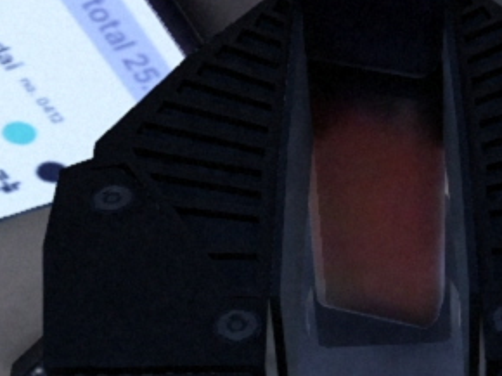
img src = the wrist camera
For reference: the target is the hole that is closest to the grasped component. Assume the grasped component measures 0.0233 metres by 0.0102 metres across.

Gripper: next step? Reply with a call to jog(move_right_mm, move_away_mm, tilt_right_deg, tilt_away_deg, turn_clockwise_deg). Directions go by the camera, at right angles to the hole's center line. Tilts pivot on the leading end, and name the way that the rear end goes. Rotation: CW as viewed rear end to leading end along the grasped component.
jog(0.4, -0.2, -1, -1, -18)
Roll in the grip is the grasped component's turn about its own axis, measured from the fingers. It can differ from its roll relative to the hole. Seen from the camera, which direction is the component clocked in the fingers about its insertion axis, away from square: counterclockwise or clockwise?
clockwise
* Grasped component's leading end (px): (379, 302)
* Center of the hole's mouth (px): (382, 310)
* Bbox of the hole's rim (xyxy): [305, 273, 460, 347]
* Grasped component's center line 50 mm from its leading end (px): (372, 109)
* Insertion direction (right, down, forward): [0.07, 0.74, 0.66]
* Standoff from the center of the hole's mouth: 1.9 mm
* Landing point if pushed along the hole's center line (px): (380, 309)
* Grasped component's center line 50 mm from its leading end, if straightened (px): (367, 111)
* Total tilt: 1°
